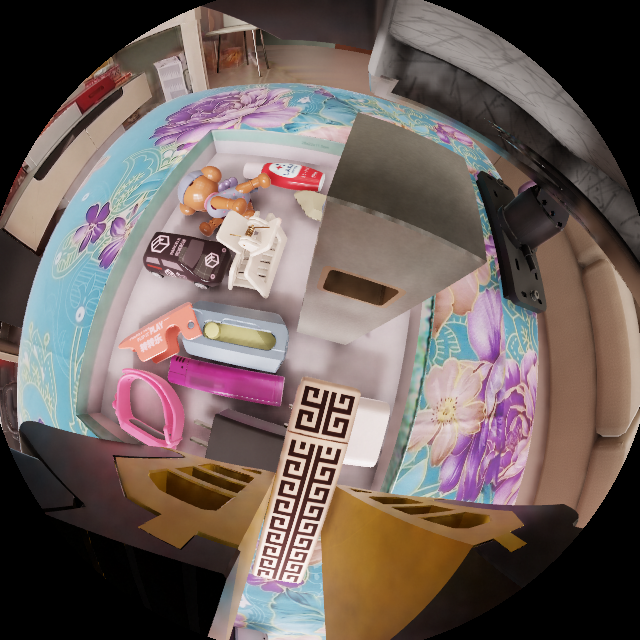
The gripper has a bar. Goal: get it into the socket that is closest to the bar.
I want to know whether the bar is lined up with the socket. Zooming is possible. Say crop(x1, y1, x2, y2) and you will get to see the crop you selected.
crop(220, 190, 610, 580)
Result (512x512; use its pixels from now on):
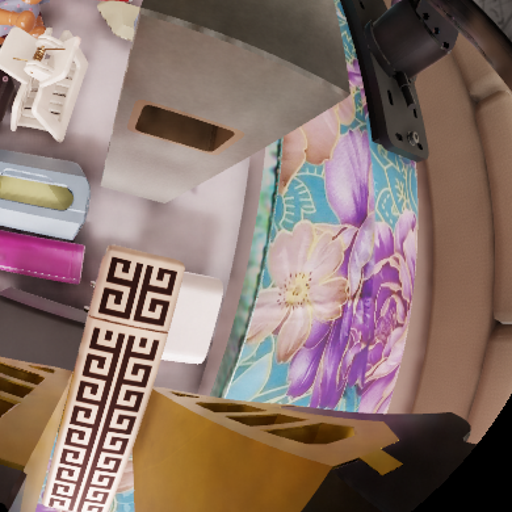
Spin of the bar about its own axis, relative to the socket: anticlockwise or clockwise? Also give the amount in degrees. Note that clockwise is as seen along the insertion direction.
3° anticlockwise
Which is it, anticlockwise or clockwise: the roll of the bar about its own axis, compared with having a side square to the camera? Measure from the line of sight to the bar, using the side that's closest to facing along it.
Clockwise
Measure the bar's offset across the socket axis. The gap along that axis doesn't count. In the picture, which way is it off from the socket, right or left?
left
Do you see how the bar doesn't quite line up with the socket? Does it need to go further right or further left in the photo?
It needs to go further right.
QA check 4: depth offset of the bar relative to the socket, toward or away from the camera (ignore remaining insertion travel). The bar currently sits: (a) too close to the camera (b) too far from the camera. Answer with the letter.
b
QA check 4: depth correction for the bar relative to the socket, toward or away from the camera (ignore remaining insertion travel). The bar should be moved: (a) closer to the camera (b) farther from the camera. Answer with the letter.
a
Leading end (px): (145, 252)
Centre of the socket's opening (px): (182, 130)
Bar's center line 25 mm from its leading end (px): (119, 351)
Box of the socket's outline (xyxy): [133, 103, 237, 152]
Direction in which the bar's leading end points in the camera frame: [0.24, -0.94, 0.25]
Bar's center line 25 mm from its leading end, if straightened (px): (119, 351)
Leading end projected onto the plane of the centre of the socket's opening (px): (170, 140)
